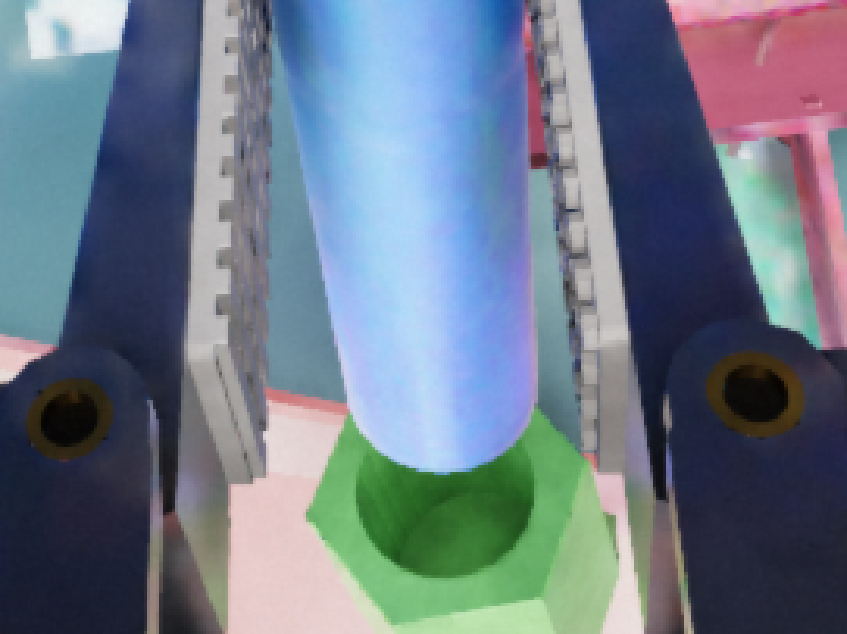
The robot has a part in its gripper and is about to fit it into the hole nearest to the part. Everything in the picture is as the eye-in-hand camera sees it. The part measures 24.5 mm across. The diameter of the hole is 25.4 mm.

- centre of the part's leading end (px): (441, 391)
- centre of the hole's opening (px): (444, 487)
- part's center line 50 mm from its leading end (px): (415, 164)
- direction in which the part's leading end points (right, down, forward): [0.15, 0.70, 0.70]
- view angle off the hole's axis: 25 deg
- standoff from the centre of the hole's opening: 2.45 cm
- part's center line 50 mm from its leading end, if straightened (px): (360, 184)
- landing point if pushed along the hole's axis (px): (472, 470)
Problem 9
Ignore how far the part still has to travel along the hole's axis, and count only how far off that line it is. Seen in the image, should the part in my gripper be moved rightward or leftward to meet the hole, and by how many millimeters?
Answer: Leftward, 4.6 mm
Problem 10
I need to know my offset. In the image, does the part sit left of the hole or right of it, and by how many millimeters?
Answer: Right of it, 4.6 mm
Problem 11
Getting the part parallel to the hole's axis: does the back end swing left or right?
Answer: left
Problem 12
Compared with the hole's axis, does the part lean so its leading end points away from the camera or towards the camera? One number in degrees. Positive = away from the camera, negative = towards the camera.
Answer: 0
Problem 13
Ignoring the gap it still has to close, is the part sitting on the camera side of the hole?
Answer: No
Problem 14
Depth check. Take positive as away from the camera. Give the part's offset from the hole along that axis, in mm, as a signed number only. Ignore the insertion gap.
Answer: +0.7
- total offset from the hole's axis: 0.47 cm
